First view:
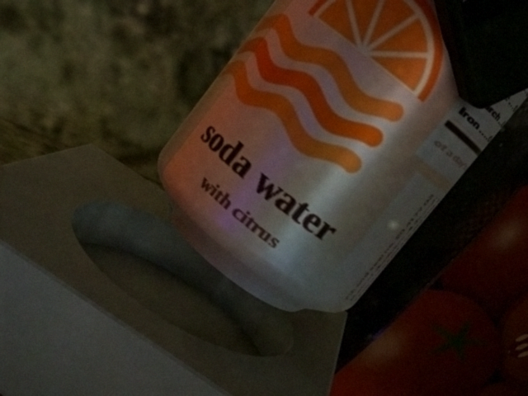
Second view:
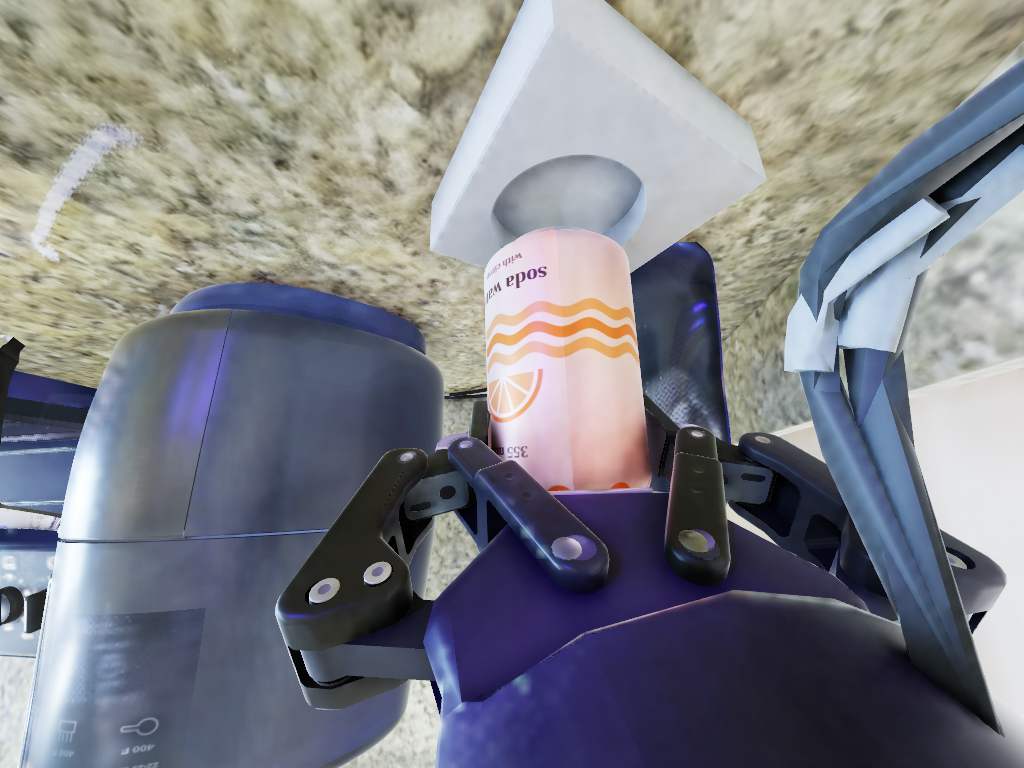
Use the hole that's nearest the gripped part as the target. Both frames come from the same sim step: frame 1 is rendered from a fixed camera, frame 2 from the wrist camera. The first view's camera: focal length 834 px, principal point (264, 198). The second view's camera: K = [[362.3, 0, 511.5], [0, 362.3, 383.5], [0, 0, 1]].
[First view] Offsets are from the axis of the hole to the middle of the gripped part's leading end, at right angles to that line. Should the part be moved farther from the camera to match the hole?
Yes
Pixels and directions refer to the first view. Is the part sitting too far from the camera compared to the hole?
No
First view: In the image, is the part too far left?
No
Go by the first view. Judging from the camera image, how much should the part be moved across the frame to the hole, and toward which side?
8.5 mm toward the left
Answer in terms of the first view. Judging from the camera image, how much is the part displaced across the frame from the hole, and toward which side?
8.5 mm toward the right
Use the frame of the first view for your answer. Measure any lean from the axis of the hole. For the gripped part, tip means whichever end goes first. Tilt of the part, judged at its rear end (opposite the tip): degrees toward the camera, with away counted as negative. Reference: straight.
-4°
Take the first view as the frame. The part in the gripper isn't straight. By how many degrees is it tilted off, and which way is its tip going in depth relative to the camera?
4°, tip toward the camera
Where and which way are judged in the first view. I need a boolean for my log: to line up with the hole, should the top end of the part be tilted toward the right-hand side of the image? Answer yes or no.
no
